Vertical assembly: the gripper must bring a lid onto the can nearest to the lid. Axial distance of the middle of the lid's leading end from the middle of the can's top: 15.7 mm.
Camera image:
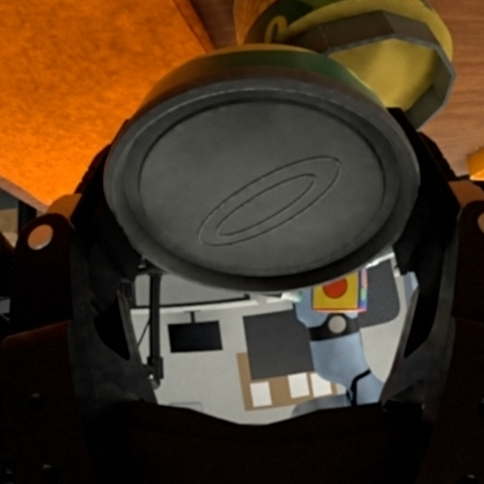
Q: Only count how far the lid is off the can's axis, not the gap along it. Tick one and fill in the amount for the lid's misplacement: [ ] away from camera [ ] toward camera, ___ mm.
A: Toward camera, 10 mm
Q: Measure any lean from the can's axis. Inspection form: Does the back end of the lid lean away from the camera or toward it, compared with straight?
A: The back end leans 23.4° toward the camera.
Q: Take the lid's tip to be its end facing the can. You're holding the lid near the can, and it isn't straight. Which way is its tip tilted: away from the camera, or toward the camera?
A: away
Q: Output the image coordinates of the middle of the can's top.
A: (364, 111)
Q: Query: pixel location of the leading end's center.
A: (261, 176)
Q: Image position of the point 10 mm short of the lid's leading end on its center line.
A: (261, 210)
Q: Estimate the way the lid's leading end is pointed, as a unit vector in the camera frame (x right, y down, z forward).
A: [0.00, -0.66, 0.75]
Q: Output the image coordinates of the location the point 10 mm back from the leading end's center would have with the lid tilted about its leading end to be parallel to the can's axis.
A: (268, 218)
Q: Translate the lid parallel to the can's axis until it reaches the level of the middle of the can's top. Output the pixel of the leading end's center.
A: (252, 120)
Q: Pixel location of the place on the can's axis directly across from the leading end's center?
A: (382, 162)
